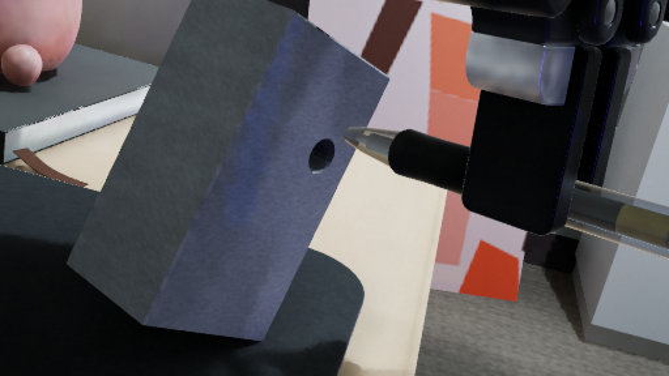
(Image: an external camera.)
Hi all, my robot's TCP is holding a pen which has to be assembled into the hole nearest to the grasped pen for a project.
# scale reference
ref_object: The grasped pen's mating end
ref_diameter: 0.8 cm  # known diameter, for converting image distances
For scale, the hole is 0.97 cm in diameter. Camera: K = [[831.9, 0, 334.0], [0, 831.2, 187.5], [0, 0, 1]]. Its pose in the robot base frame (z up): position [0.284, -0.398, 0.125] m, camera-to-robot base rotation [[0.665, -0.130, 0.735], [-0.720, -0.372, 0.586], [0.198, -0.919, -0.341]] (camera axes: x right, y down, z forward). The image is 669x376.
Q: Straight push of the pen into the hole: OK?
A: Not yet. Swing the pen's rear end 6° down in the image, pivoting on its leading end. Shift the pen 7.9 mm down in the image and 3.0 mm away from the camera. Then guide it straight in.
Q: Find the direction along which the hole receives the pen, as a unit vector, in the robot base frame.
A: [0.00, 1.00, 0.00]
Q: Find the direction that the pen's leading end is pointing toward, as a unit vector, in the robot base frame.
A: [-0.01, 0.99, -0.11]
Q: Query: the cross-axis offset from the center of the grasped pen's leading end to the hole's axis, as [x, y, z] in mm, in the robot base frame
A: [-0.2, 0.0, -8.4]
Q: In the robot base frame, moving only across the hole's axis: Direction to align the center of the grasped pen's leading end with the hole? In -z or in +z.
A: -z
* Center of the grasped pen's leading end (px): (348, 134)
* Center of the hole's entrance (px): (321, 156)
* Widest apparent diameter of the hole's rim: 37 px
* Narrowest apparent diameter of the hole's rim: 23 px
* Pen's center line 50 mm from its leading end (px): (523, 188)
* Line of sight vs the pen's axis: 52°
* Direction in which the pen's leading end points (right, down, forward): [-0.74, -0.27, 0.62]
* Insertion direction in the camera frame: [-0.72, -0.37, 0.59]
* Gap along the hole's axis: 7.0 mm
